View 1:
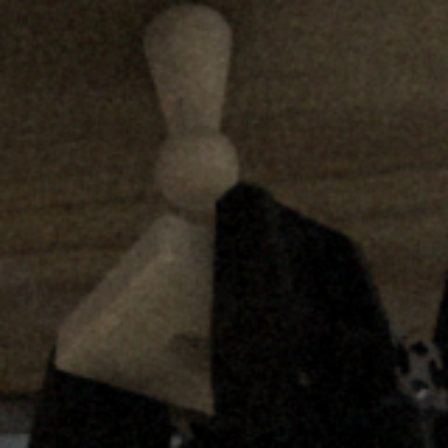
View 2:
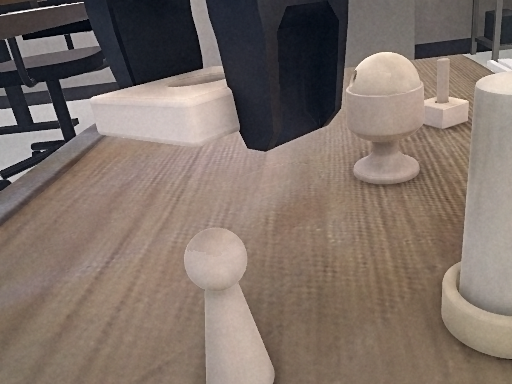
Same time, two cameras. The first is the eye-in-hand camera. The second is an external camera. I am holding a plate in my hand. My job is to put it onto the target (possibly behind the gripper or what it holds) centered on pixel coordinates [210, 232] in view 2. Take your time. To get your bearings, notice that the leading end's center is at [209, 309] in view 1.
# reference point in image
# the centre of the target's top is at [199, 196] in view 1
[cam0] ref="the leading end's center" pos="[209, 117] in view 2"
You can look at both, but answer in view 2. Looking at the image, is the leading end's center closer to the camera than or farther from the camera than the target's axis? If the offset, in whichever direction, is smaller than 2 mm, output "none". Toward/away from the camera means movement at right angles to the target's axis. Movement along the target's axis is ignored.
closer
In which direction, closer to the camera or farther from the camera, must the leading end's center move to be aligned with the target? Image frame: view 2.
farther
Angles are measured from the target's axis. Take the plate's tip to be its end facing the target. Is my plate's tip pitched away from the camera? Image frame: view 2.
No.
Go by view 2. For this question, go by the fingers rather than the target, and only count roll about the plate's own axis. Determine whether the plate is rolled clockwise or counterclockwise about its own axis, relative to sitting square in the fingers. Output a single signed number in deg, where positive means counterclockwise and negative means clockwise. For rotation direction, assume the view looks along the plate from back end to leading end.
6
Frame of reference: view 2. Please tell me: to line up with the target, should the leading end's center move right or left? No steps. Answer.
left
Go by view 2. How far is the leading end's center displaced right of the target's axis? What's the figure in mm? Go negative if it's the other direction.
6
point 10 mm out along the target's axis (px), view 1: [201, 229]
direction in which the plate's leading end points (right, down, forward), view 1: [0.02, -0.77, 0.63]
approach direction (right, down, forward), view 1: [-0.03, -0.76, 0.65]
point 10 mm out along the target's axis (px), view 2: [204, 203]
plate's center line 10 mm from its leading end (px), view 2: [202, 80]
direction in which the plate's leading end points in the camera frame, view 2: [0.15, 0.92, 0.36]
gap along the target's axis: 36 mm
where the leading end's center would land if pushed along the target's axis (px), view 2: [230, 232]
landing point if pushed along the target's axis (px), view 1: [199, 176]
